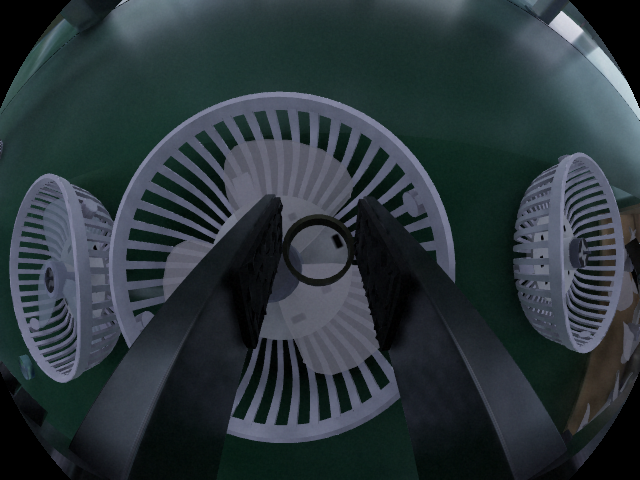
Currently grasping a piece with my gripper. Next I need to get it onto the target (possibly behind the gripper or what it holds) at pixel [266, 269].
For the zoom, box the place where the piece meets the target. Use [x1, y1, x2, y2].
[180, 100, 440, 360]
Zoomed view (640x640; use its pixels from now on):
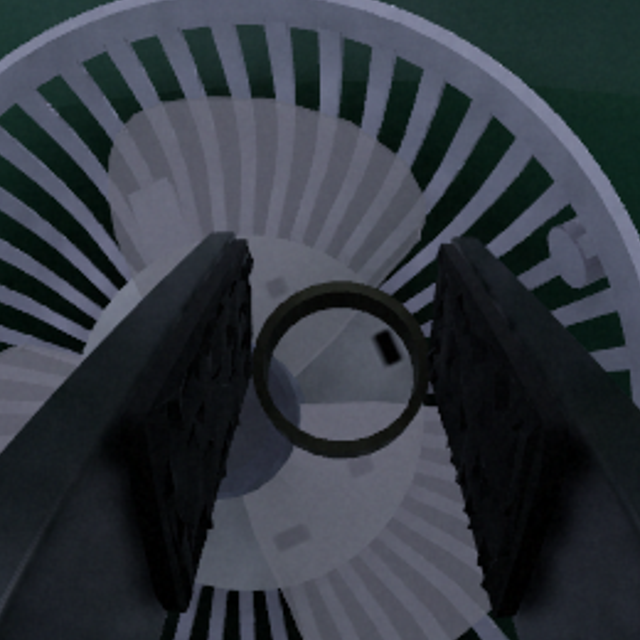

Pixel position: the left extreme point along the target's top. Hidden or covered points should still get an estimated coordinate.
[136, 415]

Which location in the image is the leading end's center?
[341, 375]

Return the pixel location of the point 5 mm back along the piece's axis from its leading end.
[341, 367]

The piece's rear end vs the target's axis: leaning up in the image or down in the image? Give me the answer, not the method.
up

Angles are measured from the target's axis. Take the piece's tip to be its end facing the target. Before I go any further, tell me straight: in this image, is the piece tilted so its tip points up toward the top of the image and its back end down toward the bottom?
No

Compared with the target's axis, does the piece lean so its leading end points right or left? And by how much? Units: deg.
0°

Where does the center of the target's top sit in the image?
[213, 417]

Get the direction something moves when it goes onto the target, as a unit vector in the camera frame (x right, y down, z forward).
[-0.02, 0.09, 1.00]

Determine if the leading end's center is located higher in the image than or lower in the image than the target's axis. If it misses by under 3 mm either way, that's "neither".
higher

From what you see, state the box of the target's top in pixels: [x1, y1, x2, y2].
[138, 336, 293, 497]

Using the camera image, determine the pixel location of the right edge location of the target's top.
[294, 418]

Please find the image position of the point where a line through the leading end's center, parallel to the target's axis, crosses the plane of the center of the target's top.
[340, 376]

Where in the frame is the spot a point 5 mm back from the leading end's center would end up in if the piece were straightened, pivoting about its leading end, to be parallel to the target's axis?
[341, 374]
